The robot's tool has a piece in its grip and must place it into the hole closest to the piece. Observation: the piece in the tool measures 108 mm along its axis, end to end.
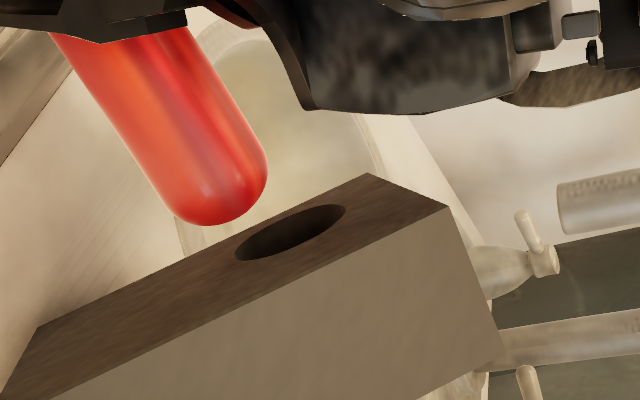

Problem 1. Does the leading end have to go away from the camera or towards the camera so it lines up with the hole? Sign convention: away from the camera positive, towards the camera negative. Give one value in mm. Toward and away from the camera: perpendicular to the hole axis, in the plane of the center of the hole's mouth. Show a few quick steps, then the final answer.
Leading end at [243, 214], hole at [289, 230]
Gap along the axis ≈ 6.4 mm
Pushed straight in, it lands at [254, 239]
Its miss has a component of 7.2 px away from the camera
Scale that way ≈ 1.04 px/mm
Offset = 7.2 / 1.04 = 6.9 mm
=> -6.9

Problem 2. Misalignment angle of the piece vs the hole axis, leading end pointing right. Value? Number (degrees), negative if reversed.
10

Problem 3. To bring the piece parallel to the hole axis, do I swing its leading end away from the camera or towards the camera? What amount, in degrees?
away, 7 degrees

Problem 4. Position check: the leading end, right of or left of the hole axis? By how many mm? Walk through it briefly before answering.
Leading end at [243, 214], hole at [289, 230]
Gap along the axis ≈ 6.4 mm
Pushed straight in, it lands at [254, 239]
Its miss has a component of 35.6 px left
Scale that way ≈ 4.44 px/mm
Offset = 35.6 / 4.44 = 8.0 mm
=> left, 8.0 mm
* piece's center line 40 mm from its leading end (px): [139, 67]
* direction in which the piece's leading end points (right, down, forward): [0.57, 0.82, 0.10]
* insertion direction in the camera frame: [0.39, 0.89, 0.22]
